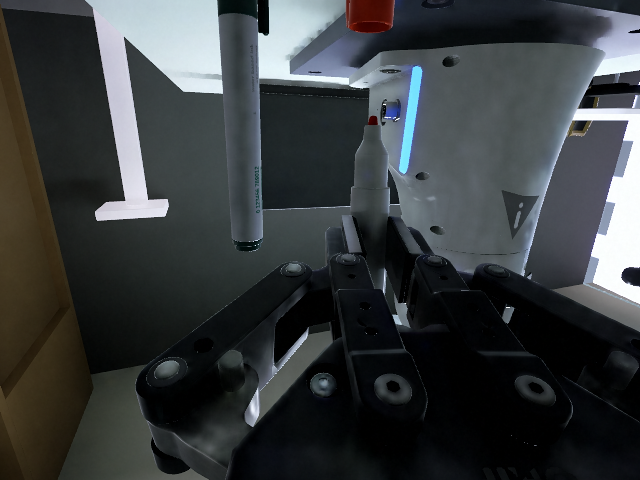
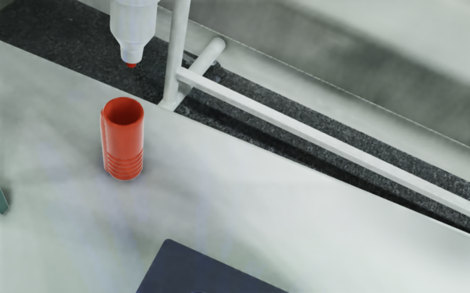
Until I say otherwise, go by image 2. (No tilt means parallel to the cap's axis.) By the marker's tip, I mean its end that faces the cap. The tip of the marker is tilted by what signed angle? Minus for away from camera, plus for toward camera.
+4°
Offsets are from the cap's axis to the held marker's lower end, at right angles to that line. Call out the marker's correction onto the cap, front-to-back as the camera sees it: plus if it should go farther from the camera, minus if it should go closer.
+5 mm
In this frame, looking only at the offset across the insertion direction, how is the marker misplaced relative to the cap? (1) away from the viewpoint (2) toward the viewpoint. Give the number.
2
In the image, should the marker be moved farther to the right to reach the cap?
No
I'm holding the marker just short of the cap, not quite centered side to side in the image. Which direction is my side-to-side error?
Rightward.
